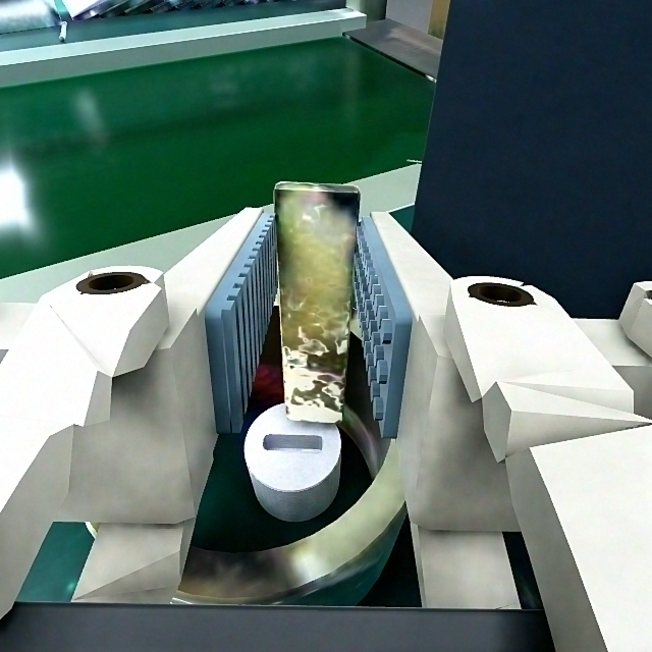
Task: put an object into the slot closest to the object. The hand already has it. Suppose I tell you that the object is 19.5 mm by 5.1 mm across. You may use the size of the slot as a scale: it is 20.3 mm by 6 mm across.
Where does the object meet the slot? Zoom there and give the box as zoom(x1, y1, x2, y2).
zoom(150, 220, 440, 510)
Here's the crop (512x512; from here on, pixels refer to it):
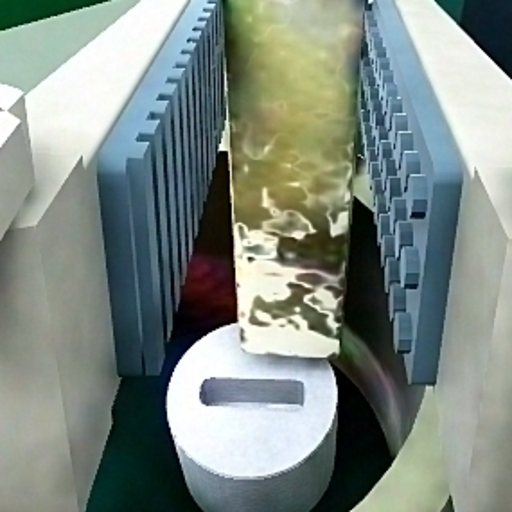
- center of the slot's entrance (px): [252, 392]
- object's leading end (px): [290, 349]
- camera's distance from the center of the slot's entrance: 15.1 cm
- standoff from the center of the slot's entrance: 4 mm
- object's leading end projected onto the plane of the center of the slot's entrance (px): [290, 359]
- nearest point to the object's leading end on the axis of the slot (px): [251, 383]
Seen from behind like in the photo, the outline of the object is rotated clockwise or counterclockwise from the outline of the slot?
clockwise
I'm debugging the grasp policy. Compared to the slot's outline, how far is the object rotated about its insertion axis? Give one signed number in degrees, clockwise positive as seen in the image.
2°
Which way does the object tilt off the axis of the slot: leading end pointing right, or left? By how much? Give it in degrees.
left, 2°
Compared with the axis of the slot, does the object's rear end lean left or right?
right
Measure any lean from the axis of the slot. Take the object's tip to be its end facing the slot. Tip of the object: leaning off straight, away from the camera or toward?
Toward
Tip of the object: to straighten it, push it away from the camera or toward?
Away
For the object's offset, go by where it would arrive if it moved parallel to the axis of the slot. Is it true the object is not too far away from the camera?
No
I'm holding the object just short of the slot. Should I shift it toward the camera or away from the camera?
I should shift it toward the camera.
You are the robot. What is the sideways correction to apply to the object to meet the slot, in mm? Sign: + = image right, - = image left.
-8 mm
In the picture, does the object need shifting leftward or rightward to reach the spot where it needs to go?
It needs shifting leftward.
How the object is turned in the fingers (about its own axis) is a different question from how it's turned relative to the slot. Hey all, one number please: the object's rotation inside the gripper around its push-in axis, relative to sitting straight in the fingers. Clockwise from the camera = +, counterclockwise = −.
3°
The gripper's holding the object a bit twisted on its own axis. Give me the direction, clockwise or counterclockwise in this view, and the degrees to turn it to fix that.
Counterclockwise, 3°
